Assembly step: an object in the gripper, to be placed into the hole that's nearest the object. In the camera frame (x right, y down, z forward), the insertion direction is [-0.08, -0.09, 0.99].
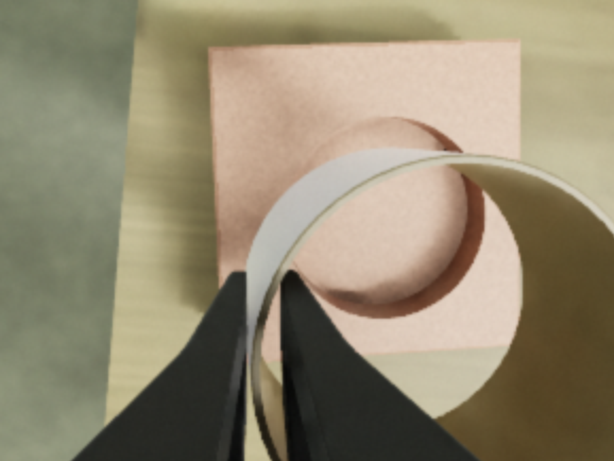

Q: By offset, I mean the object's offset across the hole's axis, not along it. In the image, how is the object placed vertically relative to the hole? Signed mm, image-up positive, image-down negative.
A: -8 mm
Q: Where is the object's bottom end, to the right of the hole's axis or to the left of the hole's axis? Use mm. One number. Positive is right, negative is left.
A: -18
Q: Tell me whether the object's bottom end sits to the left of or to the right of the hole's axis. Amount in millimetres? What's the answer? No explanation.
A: Left, 18 mm
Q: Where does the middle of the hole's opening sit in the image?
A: [386, 219]
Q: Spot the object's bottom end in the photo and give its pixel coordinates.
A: [388, 293]
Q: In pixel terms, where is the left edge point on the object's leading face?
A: [242, 296]
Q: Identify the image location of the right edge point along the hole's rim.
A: [485, 217]
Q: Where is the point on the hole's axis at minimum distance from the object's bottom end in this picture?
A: [454, 264]
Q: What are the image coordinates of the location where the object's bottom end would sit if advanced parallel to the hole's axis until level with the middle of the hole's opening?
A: [339, 239]
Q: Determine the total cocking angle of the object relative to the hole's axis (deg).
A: 2°
